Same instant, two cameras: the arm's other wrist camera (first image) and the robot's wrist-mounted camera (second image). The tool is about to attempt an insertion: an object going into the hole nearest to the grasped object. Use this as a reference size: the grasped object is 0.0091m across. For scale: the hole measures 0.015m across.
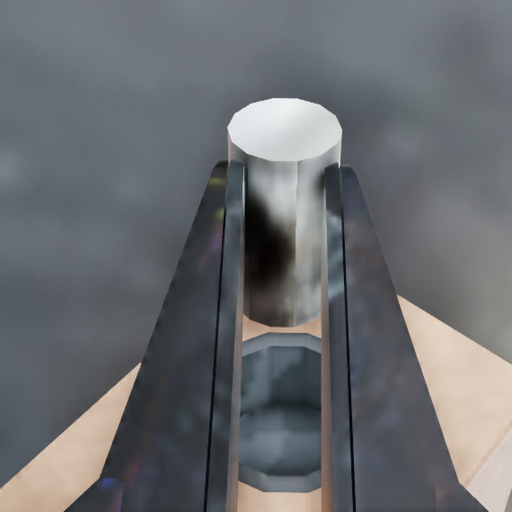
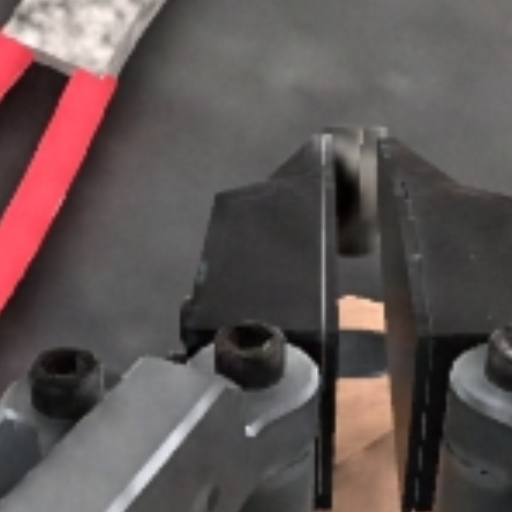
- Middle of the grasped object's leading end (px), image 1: [282, 292]
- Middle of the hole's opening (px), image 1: [286, 407]
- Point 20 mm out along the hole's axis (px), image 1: [289, 276]
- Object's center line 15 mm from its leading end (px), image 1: [284, 155]
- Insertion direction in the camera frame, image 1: [-0.03, 0.71, 0.70]
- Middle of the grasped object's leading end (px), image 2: [351, 251]
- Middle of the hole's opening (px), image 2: [353, 352]
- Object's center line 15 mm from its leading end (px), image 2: [352, 146]
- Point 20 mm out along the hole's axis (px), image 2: [356, 220]
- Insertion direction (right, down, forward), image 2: [0.01, 0.99, 0.13]
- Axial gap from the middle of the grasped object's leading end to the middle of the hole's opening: 1.46 cm
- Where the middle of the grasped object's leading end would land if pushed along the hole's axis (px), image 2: [349, 345]
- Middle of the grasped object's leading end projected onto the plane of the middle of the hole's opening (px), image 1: [281, 385]
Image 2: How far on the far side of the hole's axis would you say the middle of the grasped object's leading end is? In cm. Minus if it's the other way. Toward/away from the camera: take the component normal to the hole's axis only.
0.25
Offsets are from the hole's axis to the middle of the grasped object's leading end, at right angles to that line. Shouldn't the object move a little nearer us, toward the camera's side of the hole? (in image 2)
Yes
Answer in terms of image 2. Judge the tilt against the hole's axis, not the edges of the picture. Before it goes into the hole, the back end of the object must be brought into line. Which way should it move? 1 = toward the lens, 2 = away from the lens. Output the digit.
1
